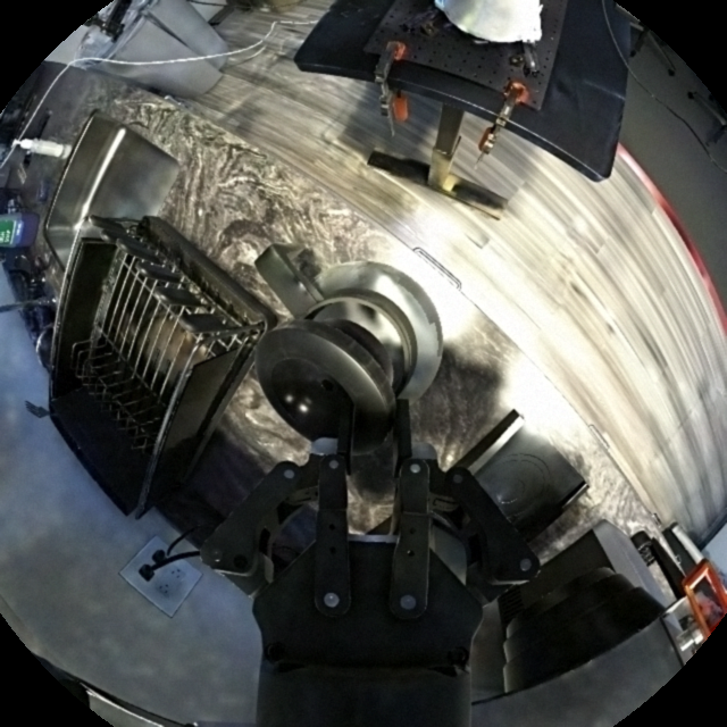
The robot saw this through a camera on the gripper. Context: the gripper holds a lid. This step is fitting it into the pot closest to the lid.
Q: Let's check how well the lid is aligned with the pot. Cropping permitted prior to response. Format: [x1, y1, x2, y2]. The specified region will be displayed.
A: [250, 240, 480, 470]
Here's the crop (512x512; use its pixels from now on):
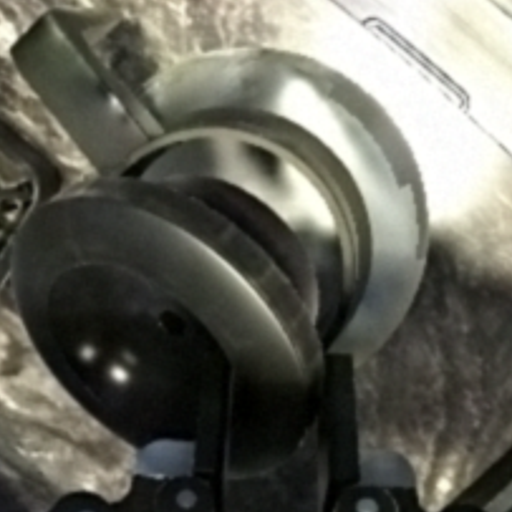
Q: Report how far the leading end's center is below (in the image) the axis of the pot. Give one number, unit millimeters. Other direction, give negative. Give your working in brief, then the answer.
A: Leading end at [218, 271], pot at [211, 269]
Gap along the axis ≈ 34.6 mm
Pushed straight in, it lands at [238, 247]
Its miss has a component of 23.7 px up in the image
Scale that way ≈ 2.82 px/mm
Offset = 23.7 / 2.82 = 8.4 mm
So: -8.4
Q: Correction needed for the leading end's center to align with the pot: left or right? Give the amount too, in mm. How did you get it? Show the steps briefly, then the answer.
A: Leading end at [218, 271], pot at [211, 269]
Gap along the axis ≈ 34.6 mm
Pushed straight in, it lands at [238, 247]
Its miss has a component of 28.1 px right
Scale that way ≈ 2.84 px/mm
Offset = 28.1 / 2.84 = 9.9 mm
So: Left, 9.9 mm
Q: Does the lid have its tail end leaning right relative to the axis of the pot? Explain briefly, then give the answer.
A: Leading end at [218, 271]
30 mm back along its center line: [163, 333]
If it were straight, that would be at [193, 300]
The difference has a component of 35.4 px left
At about 3.74 px/mm, that's 35.4 / 3.74 = 9.5 mm
Its tail end leans asin(9.5 / 30) = 18° that way, so its leading end points right
So: No
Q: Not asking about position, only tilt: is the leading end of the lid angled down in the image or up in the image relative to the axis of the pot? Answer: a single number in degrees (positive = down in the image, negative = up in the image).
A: -21
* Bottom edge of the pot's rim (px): [213, 391]
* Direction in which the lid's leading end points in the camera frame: [0.45, -0.55, 0.71]
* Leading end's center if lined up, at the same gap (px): [186, 297]
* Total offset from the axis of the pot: 13.0 mm
